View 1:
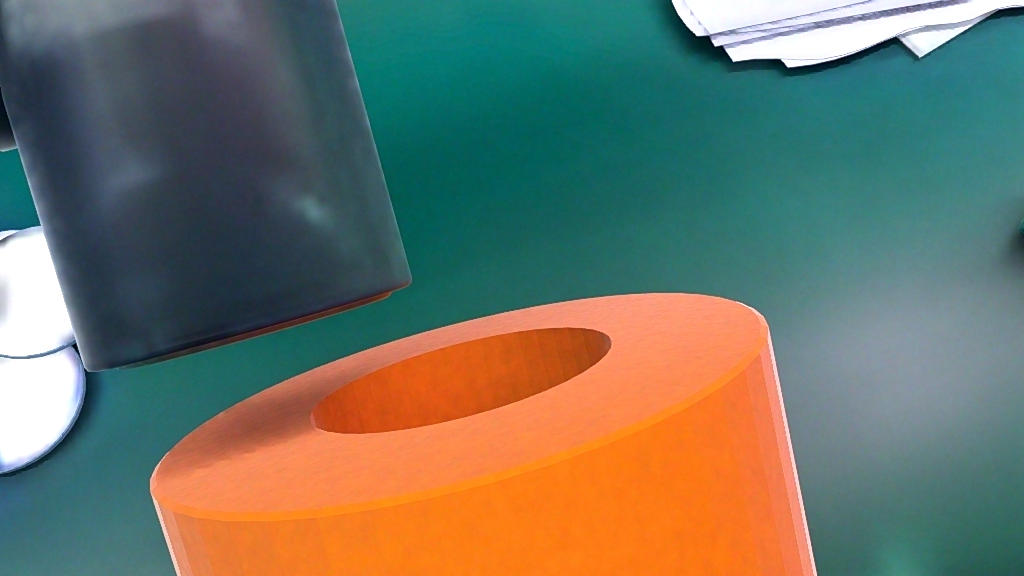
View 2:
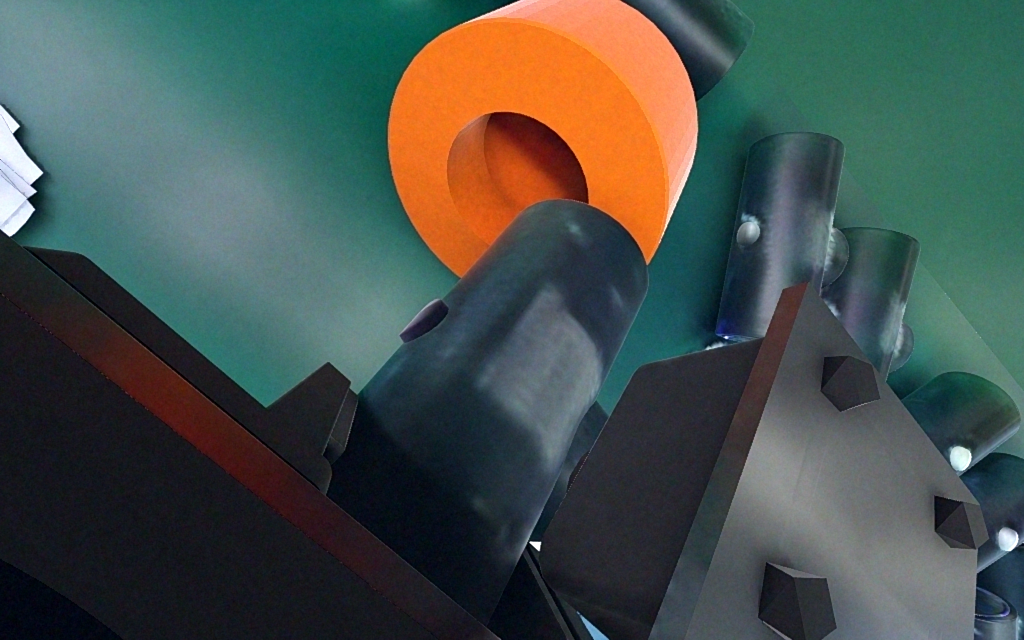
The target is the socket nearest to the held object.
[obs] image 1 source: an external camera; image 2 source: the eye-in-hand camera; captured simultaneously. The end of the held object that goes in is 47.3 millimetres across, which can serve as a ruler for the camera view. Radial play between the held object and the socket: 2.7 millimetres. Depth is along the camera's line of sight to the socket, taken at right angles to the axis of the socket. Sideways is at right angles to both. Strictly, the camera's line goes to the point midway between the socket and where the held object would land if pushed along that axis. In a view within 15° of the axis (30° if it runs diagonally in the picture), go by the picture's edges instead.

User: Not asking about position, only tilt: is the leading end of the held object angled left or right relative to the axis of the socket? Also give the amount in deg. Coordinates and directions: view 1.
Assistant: 0°
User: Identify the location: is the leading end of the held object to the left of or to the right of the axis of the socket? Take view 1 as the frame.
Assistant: left
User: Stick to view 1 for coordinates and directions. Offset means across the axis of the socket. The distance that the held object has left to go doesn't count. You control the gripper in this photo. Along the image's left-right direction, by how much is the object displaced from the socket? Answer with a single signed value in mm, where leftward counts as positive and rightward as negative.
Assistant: +28.7 mm
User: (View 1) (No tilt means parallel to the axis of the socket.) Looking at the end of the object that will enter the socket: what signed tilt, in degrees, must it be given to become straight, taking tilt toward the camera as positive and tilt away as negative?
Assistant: -5°
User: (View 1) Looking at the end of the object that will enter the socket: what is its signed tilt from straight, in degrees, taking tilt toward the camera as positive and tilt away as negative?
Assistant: 5°
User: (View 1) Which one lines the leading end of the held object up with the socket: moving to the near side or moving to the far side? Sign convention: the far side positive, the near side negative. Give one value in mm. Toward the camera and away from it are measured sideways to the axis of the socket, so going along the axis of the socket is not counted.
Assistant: 11.1
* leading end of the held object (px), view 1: [261, 330]
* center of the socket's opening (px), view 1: [461, 373]
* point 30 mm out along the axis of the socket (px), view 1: [418, 203]
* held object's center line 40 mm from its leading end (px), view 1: [186, 68]
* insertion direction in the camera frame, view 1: [0.23, 0.96, 0.14]
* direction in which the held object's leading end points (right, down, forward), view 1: [0.26, 0.96, 0.06]
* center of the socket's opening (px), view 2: [514, 191]
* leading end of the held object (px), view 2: [575, 264]
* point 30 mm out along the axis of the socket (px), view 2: [472, 234]
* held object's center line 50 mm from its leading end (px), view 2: [498, 378]
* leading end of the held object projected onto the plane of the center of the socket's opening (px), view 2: [592, 237]
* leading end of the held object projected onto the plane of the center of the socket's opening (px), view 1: [293, 439]
